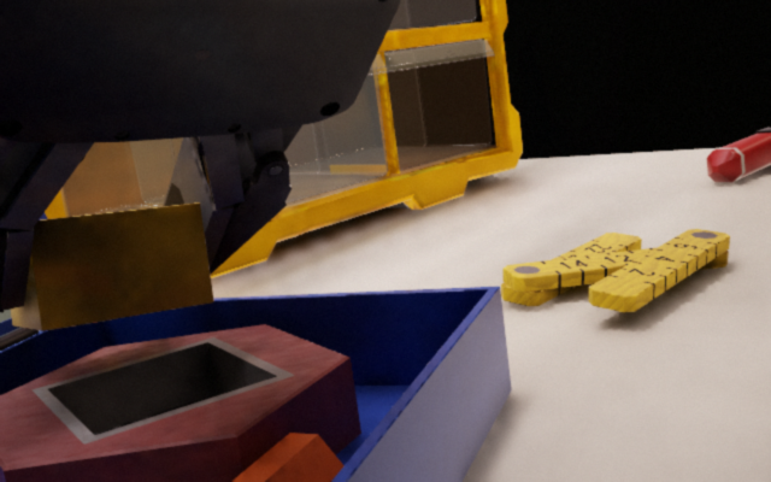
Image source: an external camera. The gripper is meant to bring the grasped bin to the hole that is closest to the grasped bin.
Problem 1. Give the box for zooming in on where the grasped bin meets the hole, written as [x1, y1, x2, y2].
[0, 42, 440, 482]
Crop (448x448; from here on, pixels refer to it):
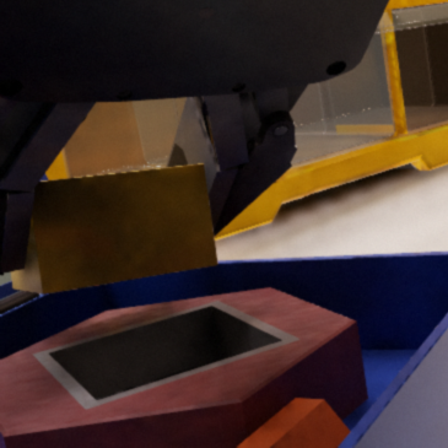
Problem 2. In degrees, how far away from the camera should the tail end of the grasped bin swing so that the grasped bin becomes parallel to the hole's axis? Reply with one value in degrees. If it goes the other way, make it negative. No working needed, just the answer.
-10
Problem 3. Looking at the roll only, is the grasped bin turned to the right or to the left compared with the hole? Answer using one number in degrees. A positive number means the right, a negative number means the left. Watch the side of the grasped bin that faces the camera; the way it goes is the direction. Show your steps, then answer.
Across its lower end, its midline runs from (26, 291) to (191, 264)
Matched to the hole, that would run from (26, 291) to (190, 264)
So it's rolled about 1° to the left
Answer: -1
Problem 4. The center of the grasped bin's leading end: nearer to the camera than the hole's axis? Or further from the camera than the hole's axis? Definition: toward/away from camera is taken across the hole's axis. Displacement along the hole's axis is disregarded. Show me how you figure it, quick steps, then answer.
Lower end at (112, 277), hole at (161, 347)
Gap along the axis ≈ 16.4 mm
Pushed straight in, it lands at (123, 332)
Its miss has a component of 22.1 px further from the camera
Scale that way ≈ 1.04 px/mm
Offset = 22.1 / 1.04 = 21.2 mm
Answer: Further
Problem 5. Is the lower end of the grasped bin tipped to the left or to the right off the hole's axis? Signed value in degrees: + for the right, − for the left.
-3
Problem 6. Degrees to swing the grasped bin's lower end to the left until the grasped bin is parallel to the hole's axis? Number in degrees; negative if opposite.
-3
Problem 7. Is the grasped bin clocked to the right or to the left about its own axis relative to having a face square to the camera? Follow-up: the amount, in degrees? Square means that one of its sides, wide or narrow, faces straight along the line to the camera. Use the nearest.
Right, 14°
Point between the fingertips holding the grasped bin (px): (98, 220)
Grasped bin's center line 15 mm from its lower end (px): (105, 224)
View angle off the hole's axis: 73°
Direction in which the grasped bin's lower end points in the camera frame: [0.13, 0.99, 0.02]
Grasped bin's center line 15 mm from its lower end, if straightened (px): (102, 226)
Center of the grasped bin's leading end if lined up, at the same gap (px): (150, 288)
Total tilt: 10°
